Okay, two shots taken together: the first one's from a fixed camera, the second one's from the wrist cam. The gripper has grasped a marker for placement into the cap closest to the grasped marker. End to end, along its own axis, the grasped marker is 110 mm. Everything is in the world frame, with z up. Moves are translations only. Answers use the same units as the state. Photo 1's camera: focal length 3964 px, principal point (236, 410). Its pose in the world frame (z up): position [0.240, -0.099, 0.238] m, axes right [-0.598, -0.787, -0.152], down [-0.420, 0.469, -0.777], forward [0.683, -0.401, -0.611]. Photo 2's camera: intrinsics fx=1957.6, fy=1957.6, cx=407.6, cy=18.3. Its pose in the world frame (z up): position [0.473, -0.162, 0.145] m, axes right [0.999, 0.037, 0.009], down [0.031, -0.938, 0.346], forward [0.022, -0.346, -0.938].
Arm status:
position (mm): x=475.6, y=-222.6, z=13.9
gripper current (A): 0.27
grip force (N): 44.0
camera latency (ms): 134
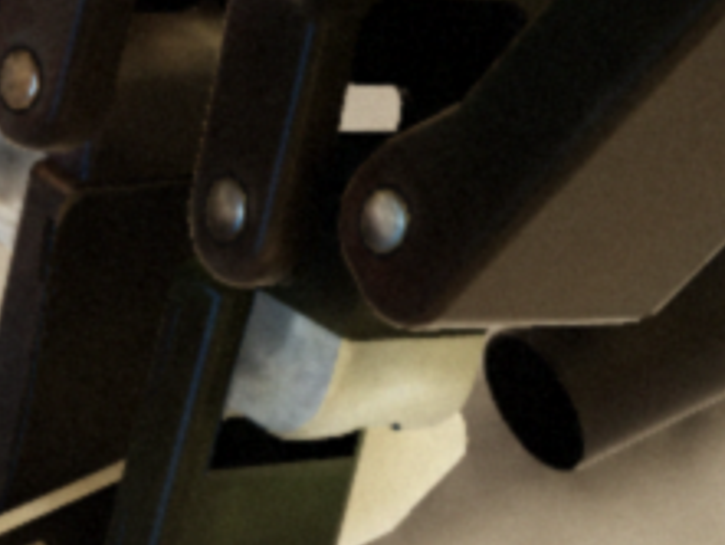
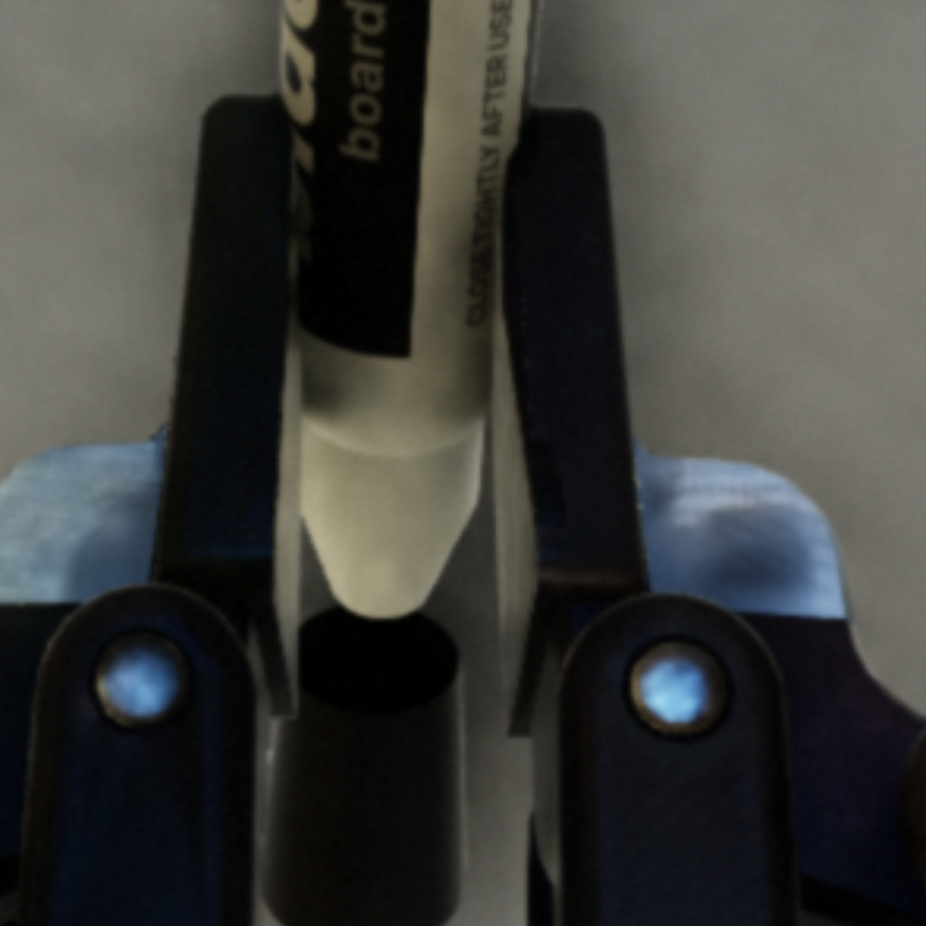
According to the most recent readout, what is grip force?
44.0 N

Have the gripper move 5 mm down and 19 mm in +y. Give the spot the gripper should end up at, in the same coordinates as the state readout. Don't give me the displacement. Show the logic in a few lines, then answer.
Now at x=475.6, y=-222.6, z=13.9
Move by x=0.0, y=19.0, z=-5.0
x: 475.6 + 0.0 = 475.6
y: -222.6 + 19.0 = -203.6
z: 13.9 - 5.0 = 8.9
Answer: x=475.6, y=-203.6, z=8.9
